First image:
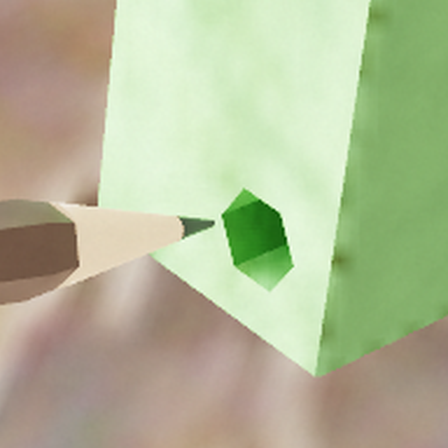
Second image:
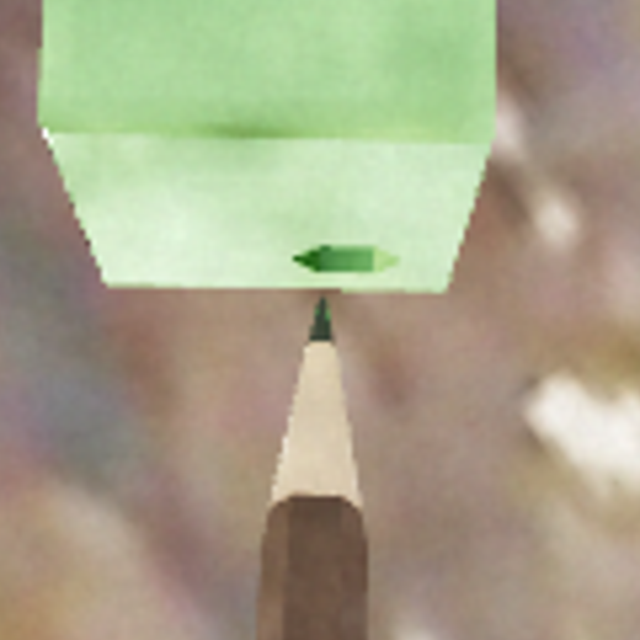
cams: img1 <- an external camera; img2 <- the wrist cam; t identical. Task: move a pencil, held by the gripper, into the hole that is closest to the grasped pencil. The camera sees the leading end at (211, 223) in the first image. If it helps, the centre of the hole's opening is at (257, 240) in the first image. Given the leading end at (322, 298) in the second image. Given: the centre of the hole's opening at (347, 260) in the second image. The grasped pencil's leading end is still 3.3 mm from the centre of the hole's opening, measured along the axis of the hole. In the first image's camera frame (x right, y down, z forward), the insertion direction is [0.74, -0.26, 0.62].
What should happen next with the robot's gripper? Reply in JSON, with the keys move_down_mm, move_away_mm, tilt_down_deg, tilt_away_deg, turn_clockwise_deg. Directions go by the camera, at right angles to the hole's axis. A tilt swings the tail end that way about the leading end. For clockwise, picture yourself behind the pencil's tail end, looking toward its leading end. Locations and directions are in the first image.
{"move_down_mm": 2.5, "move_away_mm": 0.0, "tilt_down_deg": 10, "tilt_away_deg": 9, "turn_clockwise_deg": 0}
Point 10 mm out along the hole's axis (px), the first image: (158, 282)
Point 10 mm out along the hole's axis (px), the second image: (345, 395)
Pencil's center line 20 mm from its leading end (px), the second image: (313, 563)
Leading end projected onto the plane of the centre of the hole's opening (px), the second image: (323, 253)
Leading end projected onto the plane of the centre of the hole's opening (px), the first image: (244, 210)

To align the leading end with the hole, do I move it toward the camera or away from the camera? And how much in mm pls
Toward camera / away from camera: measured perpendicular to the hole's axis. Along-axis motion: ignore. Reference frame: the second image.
Away, 1.8 mm
